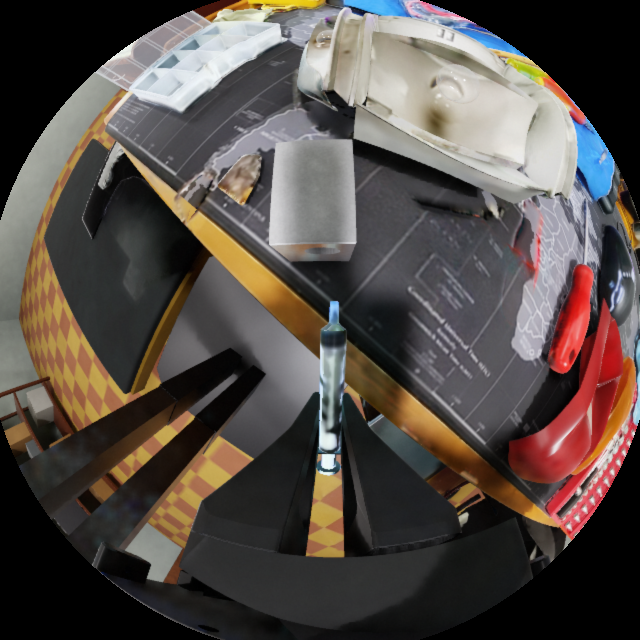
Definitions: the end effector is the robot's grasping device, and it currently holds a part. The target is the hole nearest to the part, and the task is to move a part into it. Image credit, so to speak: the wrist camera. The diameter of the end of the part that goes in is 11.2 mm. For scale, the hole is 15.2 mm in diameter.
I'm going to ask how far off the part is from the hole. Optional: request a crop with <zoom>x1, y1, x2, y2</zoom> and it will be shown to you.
<zoom>240, 220, 460, 440</zoom>
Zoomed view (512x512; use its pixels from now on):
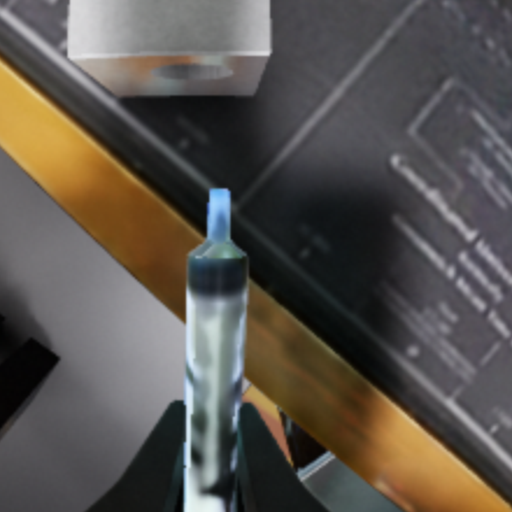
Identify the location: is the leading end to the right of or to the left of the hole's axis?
right
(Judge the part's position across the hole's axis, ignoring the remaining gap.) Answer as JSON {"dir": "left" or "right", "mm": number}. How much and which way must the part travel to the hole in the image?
{"dir": "left", "mm": 5.1}
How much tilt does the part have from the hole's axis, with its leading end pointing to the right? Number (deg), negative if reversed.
1
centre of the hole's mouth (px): (191,72)
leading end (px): (219,188)
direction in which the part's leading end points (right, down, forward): [0.02, -0.99, -0.10]
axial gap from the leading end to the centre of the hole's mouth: 21.4 mm
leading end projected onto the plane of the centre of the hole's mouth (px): (219,72)
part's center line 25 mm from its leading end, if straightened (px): (217,322)
